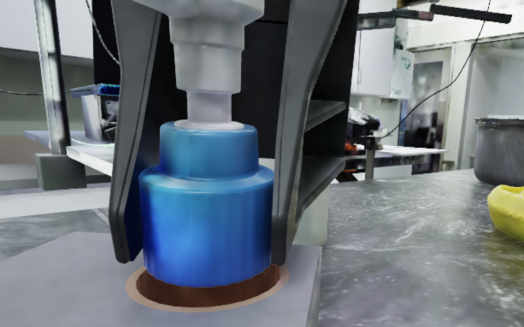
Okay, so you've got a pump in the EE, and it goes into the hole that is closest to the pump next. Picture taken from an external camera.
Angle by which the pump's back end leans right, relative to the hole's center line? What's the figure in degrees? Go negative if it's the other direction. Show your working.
Bottom at (212, 256)
50 mm back along its center line: (206, 33)
If it were straight, that would be at (207, 37)
The difference has a component of 0.9 px left
At about 5.04 px/mm, that's 0.9 / 5.04 = 0.2 mm
Its back end leans asin(0.2 / 50) = 0° that way
Final answer: 0
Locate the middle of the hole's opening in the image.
(212, 274)
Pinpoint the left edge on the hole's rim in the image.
(136, 279)
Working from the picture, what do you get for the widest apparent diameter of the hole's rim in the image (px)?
145 px
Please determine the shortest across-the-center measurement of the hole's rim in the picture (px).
55 px
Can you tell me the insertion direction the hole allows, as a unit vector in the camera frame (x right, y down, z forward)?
[-0.04, 0.97, 0.22]
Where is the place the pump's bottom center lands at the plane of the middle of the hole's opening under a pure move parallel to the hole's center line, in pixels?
(212, 274)
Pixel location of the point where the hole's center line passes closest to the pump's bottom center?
(211, 256)
